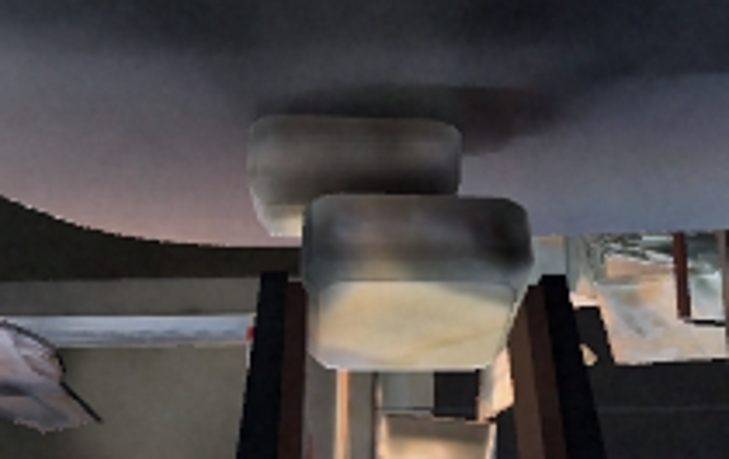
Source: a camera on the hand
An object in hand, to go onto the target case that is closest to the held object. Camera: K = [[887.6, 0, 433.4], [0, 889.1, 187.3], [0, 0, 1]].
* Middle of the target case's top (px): [351, 223]
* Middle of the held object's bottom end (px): [410, 254]
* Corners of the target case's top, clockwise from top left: [256, 200], [452, 205], [426, 241], [265, 239]
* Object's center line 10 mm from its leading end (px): [412, 310]
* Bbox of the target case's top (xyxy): [256, 200, 452, 241]
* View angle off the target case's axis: 78°
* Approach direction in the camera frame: [-0.01, -0.97, 0.25]
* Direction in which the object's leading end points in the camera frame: [-0.05, -0.80, 0.59]
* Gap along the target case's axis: 6.8 mm
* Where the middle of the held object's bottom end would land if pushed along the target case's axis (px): [410, 212]
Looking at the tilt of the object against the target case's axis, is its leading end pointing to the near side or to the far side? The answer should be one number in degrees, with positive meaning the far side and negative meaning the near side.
22
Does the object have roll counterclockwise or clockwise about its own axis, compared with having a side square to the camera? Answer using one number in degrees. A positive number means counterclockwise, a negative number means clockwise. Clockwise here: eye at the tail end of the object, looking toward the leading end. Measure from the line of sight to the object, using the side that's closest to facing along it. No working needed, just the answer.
-6
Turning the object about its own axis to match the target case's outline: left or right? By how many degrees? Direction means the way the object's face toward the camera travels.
Right, 1°
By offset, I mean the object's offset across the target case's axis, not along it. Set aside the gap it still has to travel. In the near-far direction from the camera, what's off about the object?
It's too near the camera.
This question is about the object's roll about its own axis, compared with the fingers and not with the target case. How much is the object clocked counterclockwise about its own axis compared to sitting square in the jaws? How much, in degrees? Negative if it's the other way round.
0
